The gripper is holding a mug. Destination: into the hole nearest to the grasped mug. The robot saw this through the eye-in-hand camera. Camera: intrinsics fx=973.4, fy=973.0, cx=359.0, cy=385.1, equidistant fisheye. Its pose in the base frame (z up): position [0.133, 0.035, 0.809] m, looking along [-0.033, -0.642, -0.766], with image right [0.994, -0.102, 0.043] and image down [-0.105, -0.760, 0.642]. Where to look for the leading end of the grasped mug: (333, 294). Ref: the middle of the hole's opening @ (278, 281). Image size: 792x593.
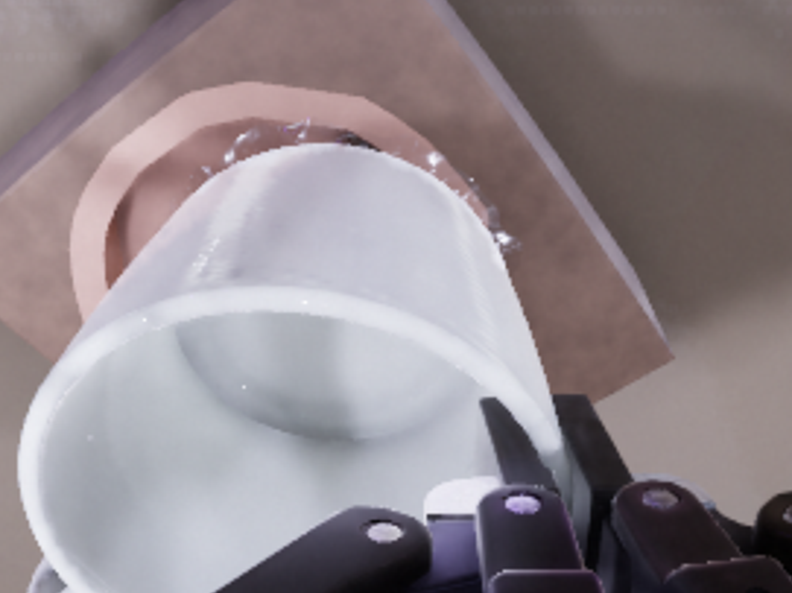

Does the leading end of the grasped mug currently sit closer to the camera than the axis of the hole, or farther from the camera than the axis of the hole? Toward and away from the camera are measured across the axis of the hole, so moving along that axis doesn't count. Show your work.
Leading end at (333, 294), hole at (278, 281)
Gap along the axis ≈ 13.8 mm
Pushed straight in, it lands at (332, 260)
Its miss has a component of 22.0 px closer to the camera
Scale that way ≈ 3.7 px/mm
Offset = 22.0 / 3.7 = 5.9 mm
=> closer
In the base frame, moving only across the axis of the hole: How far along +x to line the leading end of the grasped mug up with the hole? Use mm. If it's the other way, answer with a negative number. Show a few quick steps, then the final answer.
Move right ≈ -12.3 mm, along [0.99, -0.14, 0.00]
Move farther from the camera ≈ 5.9 mm, along [-0.14, -0.99, 0.00]
x: -12.3 × 0.99 + 5.9 × -0.14 = -13.0 mm
=> -13.0
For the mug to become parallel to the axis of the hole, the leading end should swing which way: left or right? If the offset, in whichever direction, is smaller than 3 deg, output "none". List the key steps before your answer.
Leading end at (333, 294)
50 mm back along its center line: (307, 450)
If it were straight, that would be at (340, 459)
The difference has a component of 33.0 px left
At about 5.8 px/mm, that's 33.0 / 5.8 = 5.7 mm
Its back end leans asin(5.7 / 50) = 7° that way, so its leading end points right
=> left
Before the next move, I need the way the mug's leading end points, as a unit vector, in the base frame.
[0.11, -0.05, -0.99]
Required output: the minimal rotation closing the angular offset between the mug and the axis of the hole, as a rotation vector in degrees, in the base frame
[3, 6, 0]
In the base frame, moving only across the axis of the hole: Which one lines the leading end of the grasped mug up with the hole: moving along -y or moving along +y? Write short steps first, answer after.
Move right ≈ -12.3 mm, along [0.99, -0.14, 0.00]
Move farther from the camera ≈ 5.9 mm, along [-0.14, -0.99, 0.00]
y: -12.3 × -0.14 + 5.9 × -0.99 = -4.1 mm
=> -y
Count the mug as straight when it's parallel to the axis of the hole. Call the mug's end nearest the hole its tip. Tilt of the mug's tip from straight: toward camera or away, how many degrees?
Away, 2°
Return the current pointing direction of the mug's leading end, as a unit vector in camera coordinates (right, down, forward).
[0.07, -0.61, 0.79]
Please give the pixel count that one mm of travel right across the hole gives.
4.4
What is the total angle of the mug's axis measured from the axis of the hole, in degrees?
7 deg
